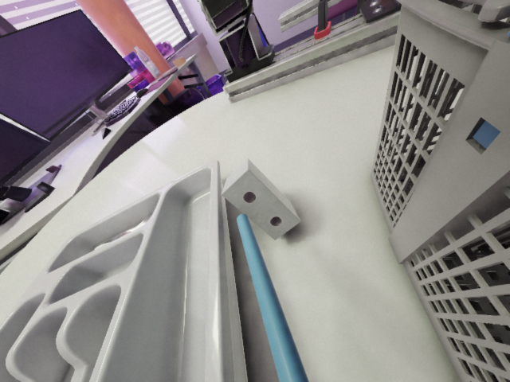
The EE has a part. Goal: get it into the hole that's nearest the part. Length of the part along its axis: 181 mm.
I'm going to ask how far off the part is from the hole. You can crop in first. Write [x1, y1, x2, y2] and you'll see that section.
[210, 170, 310, 270]
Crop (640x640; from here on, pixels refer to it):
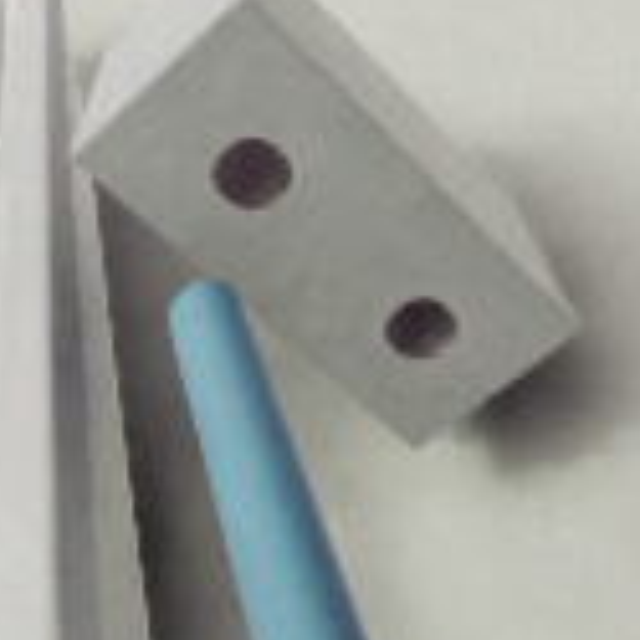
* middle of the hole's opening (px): (252, 174)
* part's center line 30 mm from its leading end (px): (270, 515)
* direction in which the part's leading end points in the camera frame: [-0.25, -0.39, 0.89]
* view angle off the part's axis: 34°
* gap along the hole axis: 15.0 mm
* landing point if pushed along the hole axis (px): (208, 236)
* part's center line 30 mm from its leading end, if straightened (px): (190, 526)
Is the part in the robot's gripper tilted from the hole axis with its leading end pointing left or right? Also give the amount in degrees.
left, 12°
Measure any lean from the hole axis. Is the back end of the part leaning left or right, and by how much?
Right, 12°
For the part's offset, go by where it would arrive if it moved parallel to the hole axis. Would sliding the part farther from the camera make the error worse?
Yes
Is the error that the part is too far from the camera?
Yes
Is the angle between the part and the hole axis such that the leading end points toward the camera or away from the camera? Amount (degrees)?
away, 1°
